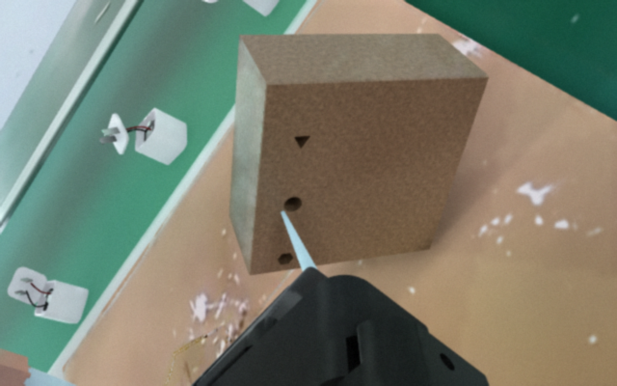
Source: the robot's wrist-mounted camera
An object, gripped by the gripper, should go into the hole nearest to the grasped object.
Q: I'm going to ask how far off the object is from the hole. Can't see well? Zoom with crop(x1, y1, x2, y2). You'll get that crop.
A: crop(230, 190, 330, 290)
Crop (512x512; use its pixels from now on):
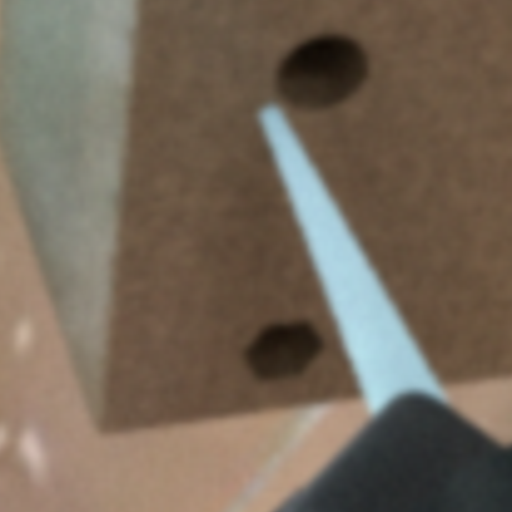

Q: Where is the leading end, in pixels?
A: x=269, y=112

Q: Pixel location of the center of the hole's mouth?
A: x=322, y=73

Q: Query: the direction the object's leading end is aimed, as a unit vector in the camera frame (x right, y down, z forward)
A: [-0.35, -0.66, 0.67]

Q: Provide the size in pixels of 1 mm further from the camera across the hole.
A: 10.5

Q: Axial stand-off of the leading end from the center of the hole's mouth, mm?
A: 1.1 mm

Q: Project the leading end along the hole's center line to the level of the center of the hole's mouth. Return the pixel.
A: x=265, y=103

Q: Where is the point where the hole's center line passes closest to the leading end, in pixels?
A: x=326, y=82

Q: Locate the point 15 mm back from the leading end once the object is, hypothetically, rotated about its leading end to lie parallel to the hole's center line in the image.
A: x=334, y=256

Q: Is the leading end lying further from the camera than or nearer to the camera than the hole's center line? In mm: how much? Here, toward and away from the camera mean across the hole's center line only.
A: 0.4 mm further

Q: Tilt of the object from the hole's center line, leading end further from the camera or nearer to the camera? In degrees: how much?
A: 5 degrees nearer

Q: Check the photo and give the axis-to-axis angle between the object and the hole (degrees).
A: 5
